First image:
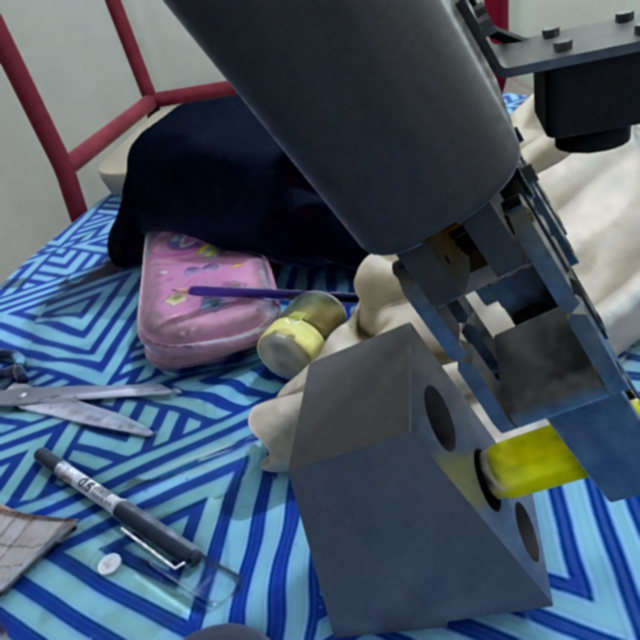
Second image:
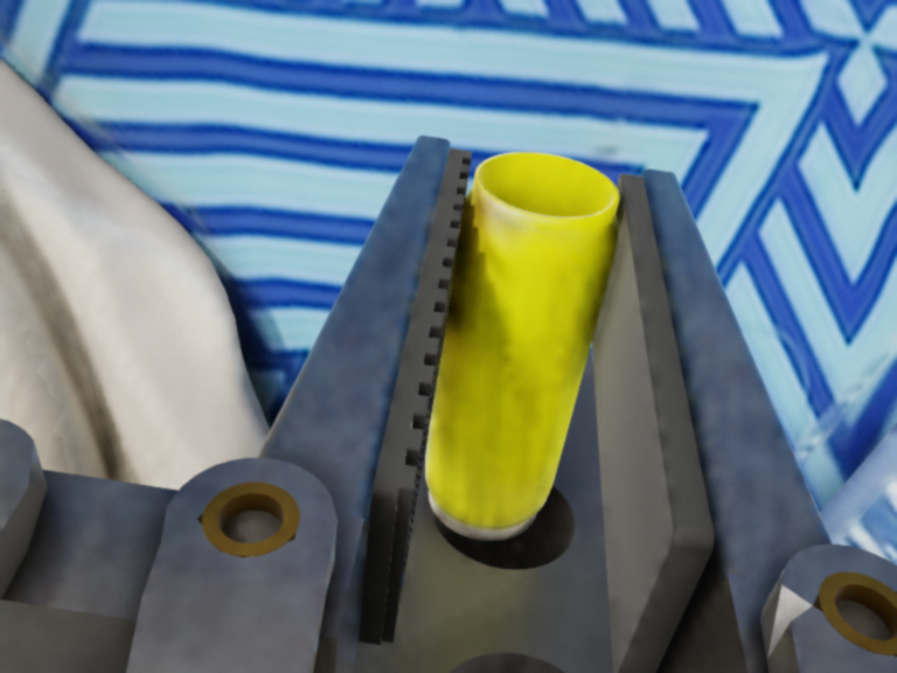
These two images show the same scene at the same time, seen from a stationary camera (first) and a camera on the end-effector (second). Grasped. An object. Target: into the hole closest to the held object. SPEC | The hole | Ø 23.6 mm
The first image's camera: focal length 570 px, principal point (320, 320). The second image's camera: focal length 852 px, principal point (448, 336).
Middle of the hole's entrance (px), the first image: (487, 479)
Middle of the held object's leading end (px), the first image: (491, 474)
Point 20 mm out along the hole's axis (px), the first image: (540, 465)
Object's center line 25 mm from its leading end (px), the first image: (555, 454)
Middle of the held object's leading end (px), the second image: (483, 497)
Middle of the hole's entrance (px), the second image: (503, 513)
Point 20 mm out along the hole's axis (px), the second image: (525, 417)
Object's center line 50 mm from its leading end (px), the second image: (536, 234)
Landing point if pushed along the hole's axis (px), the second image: (482, 500)
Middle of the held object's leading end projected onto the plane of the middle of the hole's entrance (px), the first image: (489, 475)
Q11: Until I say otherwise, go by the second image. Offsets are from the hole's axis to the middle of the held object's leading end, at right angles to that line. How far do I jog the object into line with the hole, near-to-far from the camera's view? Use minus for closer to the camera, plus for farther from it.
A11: -1.7 mm
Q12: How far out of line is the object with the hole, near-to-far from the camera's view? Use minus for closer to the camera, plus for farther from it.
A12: +1.7 mm
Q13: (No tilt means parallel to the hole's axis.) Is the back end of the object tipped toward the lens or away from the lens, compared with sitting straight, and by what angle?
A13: Toward the lens, 4°
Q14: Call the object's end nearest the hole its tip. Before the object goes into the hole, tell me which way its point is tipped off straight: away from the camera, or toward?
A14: Away
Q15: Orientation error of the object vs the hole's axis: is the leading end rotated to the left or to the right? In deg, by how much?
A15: 0 degrees
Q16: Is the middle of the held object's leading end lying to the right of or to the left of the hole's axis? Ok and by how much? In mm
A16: Left, 3.8 mm
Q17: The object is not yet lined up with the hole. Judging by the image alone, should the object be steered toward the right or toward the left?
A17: Toward the right
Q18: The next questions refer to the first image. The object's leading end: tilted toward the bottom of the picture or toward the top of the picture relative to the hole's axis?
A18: Down
